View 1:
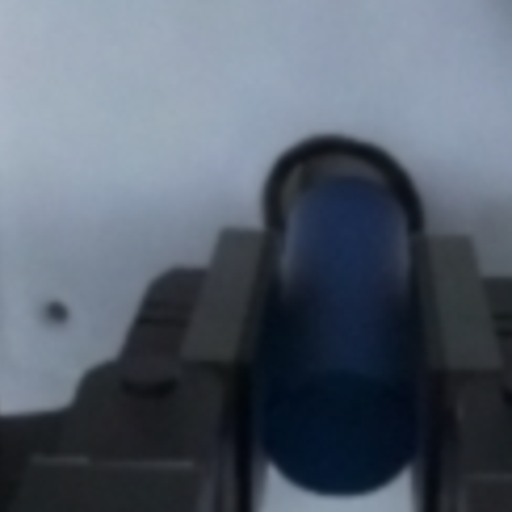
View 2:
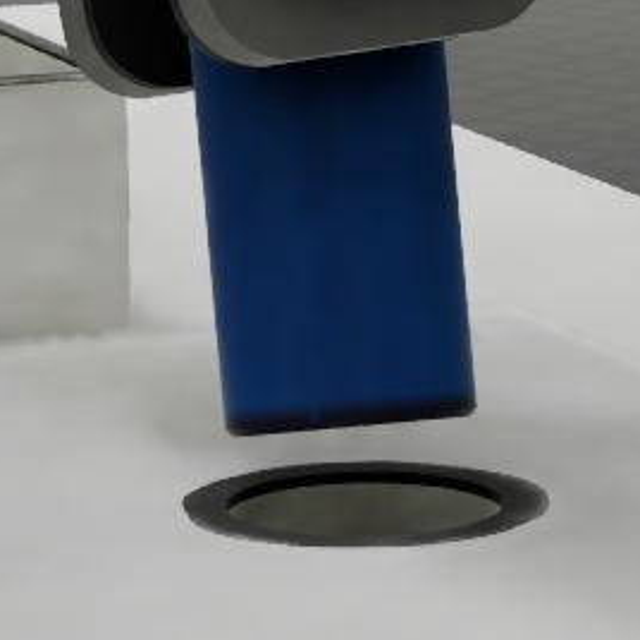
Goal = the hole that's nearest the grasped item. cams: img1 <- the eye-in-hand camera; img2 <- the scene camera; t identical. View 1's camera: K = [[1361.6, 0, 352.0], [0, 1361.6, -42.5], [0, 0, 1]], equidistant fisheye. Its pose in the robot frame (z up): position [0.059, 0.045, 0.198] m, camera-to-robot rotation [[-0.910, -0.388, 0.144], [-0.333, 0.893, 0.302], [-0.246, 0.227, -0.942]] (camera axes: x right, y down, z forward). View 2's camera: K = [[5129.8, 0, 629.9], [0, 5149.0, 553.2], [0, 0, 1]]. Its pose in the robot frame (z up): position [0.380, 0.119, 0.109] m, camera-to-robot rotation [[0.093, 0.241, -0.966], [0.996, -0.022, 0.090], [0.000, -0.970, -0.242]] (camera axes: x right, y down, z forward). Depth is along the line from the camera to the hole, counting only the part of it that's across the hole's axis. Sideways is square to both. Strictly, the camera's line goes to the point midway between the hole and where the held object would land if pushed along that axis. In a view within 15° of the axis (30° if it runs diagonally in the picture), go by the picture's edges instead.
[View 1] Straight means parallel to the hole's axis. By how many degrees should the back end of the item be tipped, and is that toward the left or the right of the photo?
12°, toward the left.
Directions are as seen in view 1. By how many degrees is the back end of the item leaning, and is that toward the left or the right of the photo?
12°, toward the right.
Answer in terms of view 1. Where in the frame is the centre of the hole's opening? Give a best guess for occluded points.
[340, 213]
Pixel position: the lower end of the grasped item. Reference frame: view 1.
[347, 228]
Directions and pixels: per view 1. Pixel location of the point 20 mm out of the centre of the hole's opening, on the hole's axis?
[299, 278]
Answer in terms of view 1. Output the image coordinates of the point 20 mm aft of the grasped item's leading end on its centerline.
[344, 300]
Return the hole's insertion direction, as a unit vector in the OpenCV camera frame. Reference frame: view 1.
[0.25, -0.23, 0.94]
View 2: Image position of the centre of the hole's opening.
[364, 503]
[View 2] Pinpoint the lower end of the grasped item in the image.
[351, 427]
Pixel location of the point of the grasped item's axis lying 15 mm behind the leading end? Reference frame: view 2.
[329, 183]
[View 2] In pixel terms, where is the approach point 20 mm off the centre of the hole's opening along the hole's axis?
[360, 180]
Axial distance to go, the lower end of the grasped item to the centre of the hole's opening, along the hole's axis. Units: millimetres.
4 mm
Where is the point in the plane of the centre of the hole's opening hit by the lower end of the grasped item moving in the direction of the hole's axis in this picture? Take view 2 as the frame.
[352, 496]
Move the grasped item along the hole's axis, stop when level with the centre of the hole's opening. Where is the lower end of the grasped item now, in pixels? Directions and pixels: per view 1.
[355, 215]
